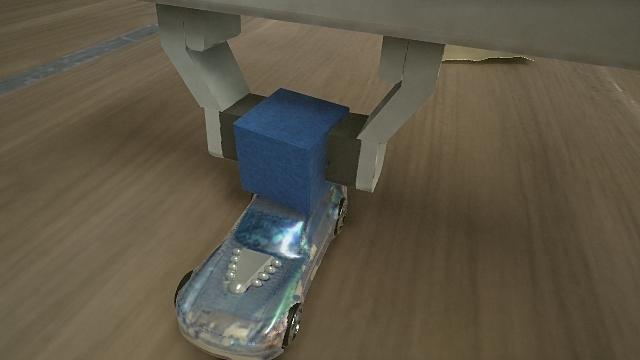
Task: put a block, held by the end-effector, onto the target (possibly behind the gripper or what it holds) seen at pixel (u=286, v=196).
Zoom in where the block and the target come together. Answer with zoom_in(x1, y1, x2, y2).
zoom_in(180, 40, 350, 210)
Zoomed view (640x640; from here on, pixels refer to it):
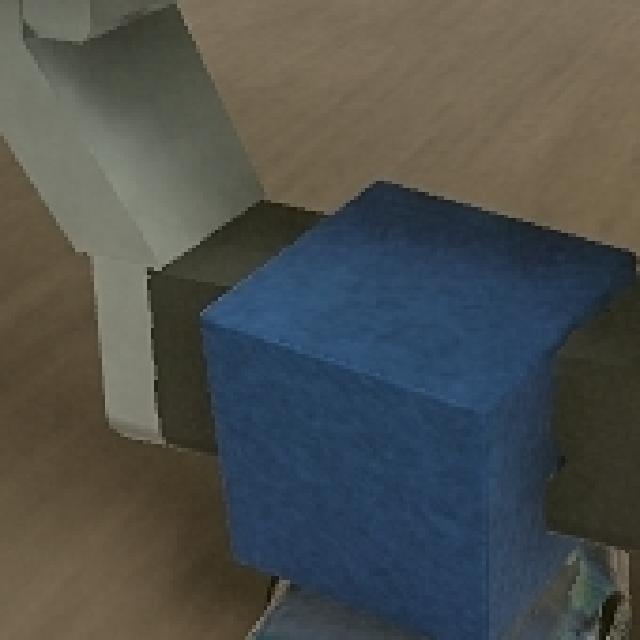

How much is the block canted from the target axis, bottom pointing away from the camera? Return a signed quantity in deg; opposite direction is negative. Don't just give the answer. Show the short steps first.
Bottom at (432, 526)
20 mm back along its center line: (427, 333)
If it were straight, that would be at (437, 322)
The difference has a component of 10.4 px toward the camera
At about 5.93 px/mm, that's 10.4 / 5.93 = 1.8 mm
Its upper end leans asin(1.8 / 20) = 5° that way, so its bottom points away from the camera
Final answer: 5

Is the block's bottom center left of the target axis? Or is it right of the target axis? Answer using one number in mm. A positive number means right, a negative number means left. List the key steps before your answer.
Bottom at (432, 526), target at (400, 587)
Gap along the axis ≈ 2.0 mm
Pushed straight on, it lands at (432, 545)
Its miss has a component of 30.7 px right
Scale that way ≈ 11.59 px/mm
Offset = 30.7 / 11.59 = 2.6 mm
Final answer: 2.6

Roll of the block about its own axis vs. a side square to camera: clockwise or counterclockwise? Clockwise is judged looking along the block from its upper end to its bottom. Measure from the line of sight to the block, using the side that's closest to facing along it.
clockwise

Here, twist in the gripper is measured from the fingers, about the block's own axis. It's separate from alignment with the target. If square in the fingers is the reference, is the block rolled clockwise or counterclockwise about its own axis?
clockwise

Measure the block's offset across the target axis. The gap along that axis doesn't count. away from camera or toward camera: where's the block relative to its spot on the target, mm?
away from camera, 6.3 mm

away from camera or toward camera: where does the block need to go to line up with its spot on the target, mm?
toward camera, 6.3 mm
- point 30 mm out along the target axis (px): (403, 264)
